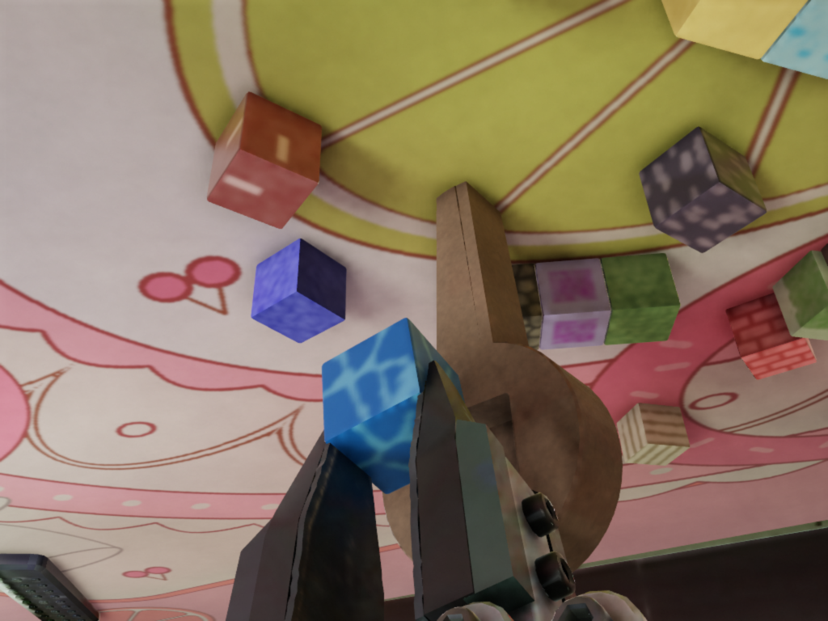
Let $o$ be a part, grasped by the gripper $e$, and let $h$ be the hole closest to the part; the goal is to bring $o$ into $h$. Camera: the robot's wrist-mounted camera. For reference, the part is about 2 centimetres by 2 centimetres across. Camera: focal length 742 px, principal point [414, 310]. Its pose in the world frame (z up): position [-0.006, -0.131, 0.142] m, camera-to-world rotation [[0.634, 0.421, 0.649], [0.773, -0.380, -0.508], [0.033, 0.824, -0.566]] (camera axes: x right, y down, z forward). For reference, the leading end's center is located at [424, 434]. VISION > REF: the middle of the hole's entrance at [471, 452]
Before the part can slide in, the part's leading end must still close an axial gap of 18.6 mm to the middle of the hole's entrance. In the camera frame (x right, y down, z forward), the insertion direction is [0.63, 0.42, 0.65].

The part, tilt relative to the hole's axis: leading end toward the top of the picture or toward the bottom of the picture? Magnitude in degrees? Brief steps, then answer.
Leading end at [424, 434]
20 mm back along its center line: [366, 376]
If it were straight, that would be at [353, 398]
The difference has a component of 25.7 px toward the top of the picture
At about 5.68 px/mm, that's 25.7 / 5.68 = 4.5 mm
Its tail end leans asin(4.5 / 20) = 13° that way, so its leading end points toward the bottom of the picture
Answer: down, 13°

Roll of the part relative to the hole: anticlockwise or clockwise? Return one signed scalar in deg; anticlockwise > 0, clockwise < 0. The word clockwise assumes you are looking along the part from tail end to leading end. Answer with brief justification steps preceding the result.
Across its leading end, its midline runs from [381, 455] to [468, 411]
Matched to the hole, that would run from [381, 446] to [469, 421]
So it's rolled about 13° anticlockwise
Answer: 13

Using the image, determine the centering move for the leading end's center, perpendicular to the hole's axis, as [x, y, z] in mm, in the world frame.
[0.0, -1.7, -2.5]

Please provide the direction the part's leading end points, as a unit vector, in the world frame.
[0.97, -0.13, 0.19]

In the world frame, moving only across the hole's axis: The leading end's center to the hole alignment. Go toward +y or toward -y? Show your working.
Move toward the bottom of the picture ≈ -0.9 mm, along [0.00, -0.61, 0.79]
Move away from the viewer ≈ 2.9 mm, along [0.00, -0.79, -0.61]
y: -0.9 × -0.61 + 2.9 × -0.79 = -1.7 mm
Answer: -y

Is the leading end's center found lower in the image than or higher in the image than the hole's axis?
lower

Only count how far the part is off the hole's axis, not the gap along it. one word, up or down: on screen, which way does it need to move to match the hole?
up

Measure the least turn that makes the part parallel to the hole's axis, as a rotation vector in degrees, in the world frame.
[0, 11, 7]

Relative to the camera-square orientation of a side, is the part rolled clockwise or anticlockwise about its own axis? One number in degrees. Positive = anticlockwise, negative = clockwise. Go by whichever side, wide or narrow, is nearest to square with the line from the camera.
-26

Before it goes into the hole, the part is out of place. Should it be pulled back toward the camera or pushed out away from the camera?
Pushed out

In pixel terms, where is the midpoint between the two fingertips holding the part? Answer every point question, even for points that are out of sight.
[394, 394]

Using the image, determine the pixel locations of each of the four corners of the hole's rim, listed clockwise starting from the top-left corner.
[429, 422], [508, 391], [520, 488], [434, 514]

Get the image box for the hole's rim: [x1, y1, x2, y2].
[429, 391, 520, 514]

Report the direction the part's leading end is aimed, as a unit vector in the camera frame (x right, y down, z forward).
[0.53, 0.61, 0.59]

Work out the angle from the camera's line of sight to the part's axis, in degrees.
46°

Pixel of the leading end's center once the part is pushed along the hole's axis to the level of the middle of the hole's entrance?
[479, 461]
